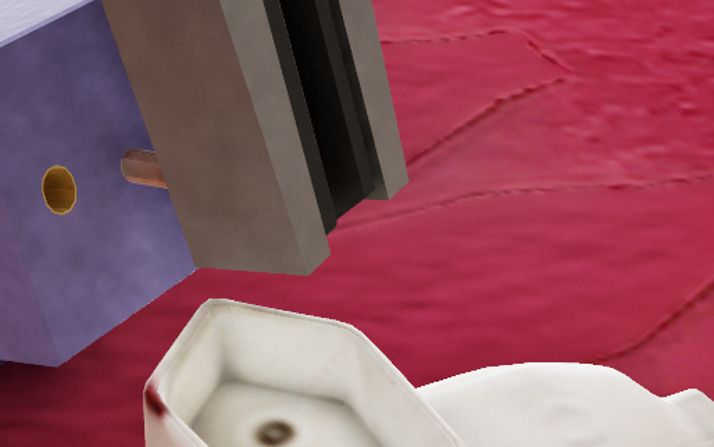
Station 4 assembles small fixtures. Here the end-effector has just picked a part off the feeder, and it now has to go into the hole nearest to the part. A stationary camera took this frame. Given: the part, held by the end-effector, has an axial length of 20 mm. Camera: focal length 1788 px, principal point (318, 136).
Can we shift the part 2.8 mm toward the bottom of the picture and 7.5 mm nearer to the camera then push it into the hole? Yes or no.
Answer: No. Tilt the part's back end 4° toward the top of the picture and 2° nearer to the camera, pivoting on its leading end. Then make that move, and push it straight in.
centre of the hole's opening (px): (59, 190)
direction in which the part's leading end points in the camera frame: [-0.78, -0.08, 0.62]
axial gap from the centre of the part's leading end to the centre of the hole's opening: 2.1 mm
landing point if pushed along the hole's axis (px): (114, 164)
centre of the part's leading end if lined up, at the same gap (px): (72, 190)
